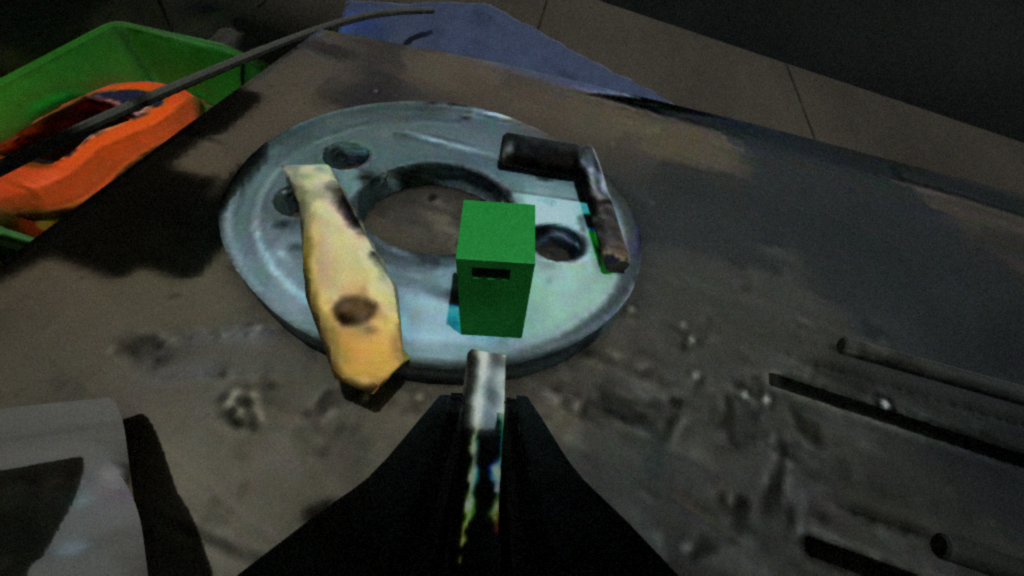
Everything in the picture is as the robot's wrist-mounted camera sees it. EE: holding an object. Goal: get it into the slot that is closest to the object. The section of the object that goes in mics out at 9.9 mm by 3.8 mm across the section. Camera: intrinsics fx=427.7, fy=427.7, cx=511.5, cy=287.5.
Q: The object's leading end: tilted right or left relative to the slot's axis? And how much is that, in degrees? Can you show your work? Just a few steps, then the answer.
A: Leading end at x=486, y=354
30 mm back along its center line: x=477, y=481
If it were straight, that would be at x=477, y=479
The difference has a component of 0.5 px left
At about 4.54 px/mm, that's 0.5 / 4.54 = 0.1 mm
Its rear end leans asin(0.1 / 30) = 0° that way
Answer: 0°
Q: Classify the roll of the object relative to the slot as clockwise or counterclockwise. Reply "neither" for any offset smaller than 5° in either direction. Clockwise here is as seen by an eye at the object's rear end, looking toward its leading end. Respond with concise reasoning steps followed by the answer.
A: Across its leading end, its midline runs from x=469, y=350 to x=503, y=357
Matched to the slot, that would run from x=468, y=352 to x=505, y=355
So it's rolled about 20° clockwise
Answer: clockwise
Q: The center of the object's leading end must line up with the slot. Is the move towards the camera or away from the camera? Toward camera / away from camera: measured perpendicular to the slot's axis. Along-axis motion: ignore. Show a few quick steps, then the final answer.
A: Leading end at x=486, y=354, slot at x=490, y=274
Gap along the axis ≈ 30.3 mm
Pushed straight in, it lands at x=493, y=261
Its miss has a component of 12.7 px towards the camera
Scale that way ≈ 2.0 px/mm
Offset = 12.7 / 2.0 = 6.4 mm
Answer: away
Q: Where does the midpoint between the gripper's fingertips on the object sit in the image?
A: x=483, y=417
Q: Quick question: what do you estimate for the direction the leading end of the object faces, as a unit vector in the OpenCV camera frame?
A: [0.04, -0.87, 0.49]
